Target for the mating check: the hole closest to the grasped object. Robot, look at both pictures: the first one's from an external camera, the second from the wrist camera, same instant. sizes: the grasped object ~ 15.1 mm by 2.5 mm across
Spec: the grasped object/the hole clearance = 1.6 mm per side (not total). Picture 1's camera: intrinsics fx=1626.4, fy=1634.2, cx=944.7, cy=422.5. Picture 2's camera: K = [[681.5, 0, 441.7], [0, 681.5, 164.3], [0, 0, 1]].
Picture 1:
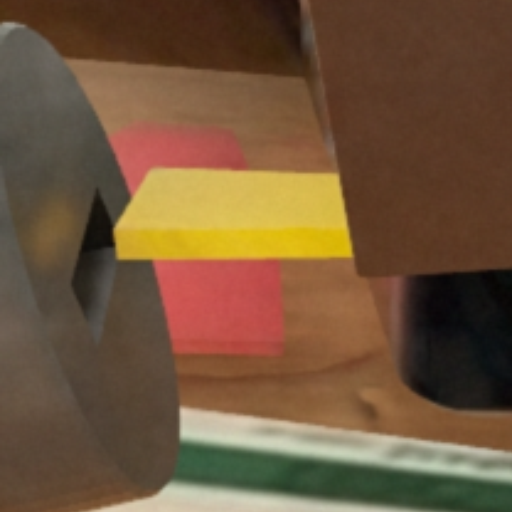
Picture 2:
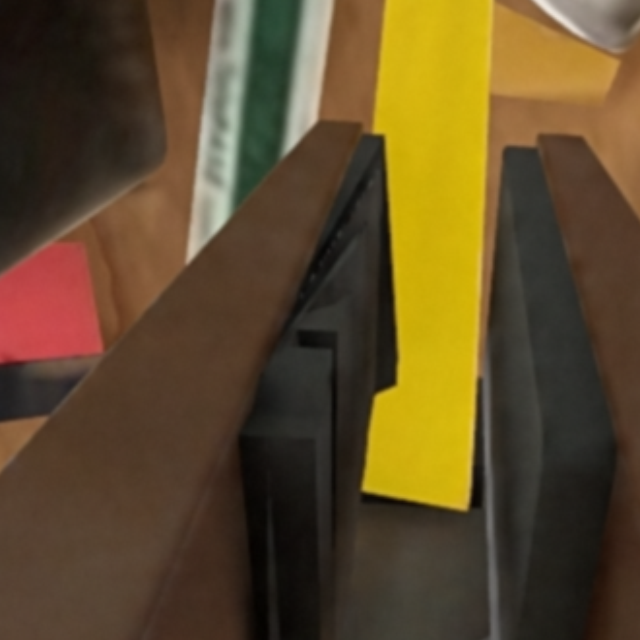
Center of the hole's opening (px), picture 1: (97, 263)
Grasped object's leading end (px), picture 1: (134, 211)
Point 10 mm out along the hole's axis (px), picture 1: (222, 238)
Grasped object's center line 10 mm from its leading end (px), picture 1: (264, 213)
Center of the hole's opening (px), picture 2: (409, 483)
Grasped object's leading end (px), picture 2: (403, 490)
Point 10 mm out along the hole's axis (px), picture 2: (405, 428)
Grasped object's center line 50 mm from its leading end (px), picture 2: (437, 60)
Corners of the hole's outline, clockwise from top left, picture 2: (340, 459), (483, 465), (483, 508), (331, 501)
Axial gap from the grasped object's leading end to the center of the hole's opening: 4 mm
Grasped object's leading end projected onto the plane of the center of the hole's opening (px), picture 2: (405, 512)
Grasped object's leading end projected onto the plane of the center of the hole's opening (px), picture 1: (80, 222)

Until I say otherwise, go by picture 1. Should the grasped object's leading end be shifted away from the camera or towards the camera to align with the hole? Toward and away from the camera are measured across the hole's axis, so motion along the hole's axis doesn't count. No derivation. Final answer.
Away

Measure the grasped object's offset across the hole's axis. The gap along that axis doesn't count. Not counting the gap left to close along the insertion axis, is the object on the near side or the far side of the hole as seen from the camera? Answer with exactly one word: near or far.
near

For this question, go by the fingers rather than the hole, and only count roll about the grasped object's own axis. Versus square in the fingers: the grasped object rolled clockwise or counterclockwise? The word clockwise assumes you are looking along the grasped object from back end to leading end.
Clockwise

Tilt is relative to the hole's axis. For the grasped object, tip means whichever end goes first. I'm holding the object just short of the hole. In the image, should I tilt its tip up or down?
Down
